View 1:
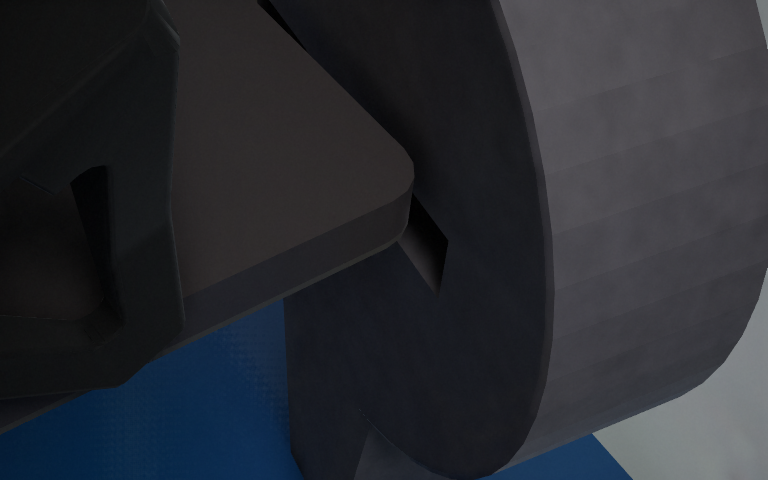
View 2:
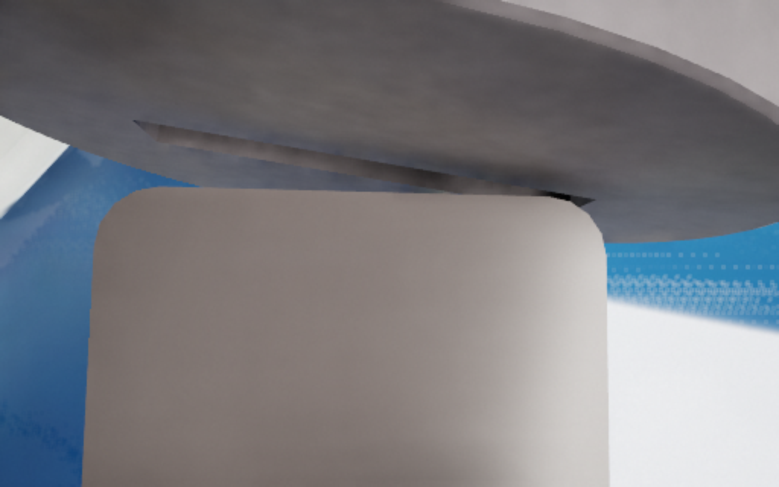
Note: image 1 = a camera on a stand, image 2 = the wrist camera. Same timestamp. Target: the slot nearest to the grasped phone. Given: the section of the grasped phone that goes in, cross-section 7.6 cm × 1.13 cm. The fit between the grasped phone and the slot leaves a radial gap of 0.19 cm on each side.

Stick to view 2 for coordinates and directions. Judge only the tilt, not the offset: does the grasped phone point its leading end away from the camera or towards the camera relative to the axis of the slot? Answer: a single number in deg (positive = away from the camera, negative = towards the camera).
-1
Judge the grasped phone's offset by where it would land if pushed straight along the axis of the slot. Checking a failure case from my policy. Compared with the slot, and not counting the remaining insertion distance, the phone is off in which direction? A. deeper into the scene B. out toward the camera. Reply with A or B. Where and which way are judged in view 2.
B
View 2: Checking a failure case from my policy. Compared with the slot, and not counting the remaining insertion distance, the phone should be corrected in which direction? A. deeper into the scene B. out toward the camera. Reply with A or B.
A
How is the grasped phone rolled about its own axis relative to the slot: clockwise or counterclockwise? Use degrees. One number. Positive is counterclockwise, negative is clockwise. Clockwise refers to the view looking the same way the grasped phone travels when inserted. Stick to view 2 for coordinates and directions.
-1
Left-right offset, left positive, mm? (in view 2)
0.8 mm
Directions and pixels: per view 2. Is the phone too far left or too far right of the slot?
left
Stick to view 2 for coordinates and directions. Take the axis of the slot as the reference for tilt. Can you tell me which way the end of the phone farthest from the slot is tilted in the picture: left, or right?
Right
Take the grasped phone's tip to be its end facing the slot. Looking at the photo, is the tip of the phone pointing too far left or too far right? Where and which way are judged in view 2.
It's pointing too far left.
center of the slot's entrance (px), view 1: [341, 130]
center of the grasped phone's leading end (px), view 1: [306, 77]
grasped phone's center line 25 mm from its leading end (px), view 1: [187, 124]
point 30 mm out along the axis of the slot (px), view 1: [196, 171]
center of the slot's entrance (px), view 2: [366, 169]
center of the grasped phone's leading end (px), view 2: [357, 197]
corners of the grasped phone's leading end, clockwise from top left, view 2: [127, 185], [578, 197], [554, 207], [148, 197]
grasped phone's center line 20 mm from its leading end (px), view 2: [355, 325]
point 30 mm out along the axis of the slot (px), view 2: [339, 335]
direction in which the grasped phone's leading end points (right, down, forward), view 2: [0.01, -1.00, 0.09]
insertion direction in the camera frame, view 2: [0.16, -0.98, 0.11]
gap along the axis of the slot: 7.8 mm
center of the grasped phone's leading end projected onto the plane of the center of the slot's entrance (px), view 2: [365, 149]
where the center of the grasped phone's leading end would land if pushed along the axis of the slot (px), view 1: [344, 67]
